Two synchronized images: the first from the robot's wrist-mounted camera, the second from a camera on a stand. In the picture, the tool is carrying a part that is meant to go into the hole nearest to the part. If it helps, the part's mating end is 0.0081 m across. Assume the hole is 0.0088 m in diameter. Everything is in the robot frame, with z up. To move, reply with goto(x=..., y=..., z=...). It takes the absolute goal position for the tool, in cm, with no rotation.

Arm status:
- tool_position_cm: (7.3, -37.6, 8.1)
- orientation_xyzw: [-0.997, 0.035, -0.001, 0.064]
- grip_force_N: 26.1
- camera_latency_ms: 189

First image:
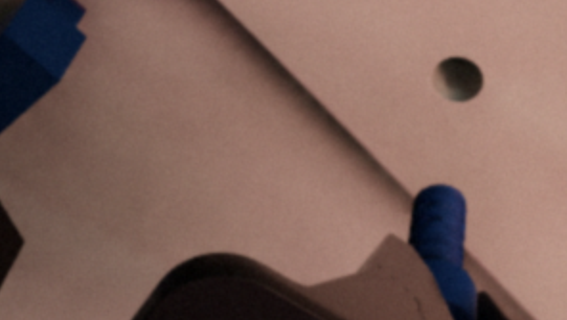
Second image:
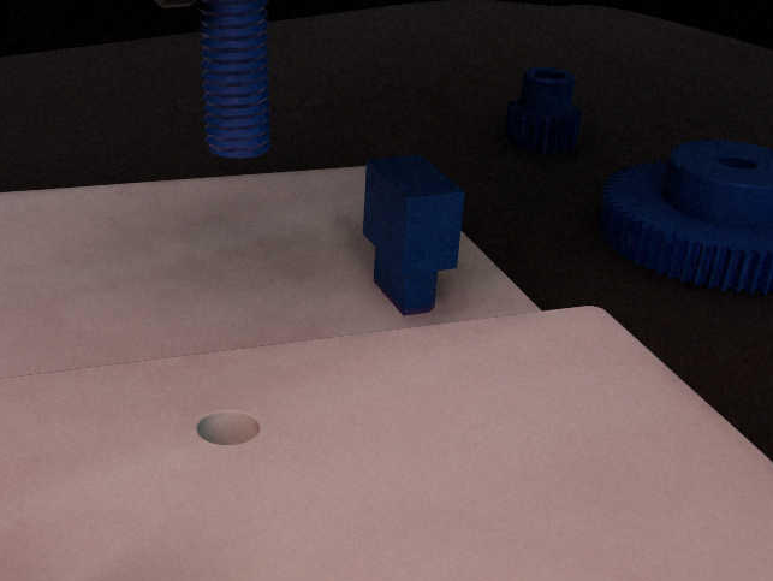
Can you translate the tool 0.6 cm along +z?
goto(x=7.3, y=-37.6, z=8.7)
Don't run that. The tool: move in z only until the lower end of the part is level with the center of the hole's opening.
goto(x=7.3, y=-37.6, z=3.9)
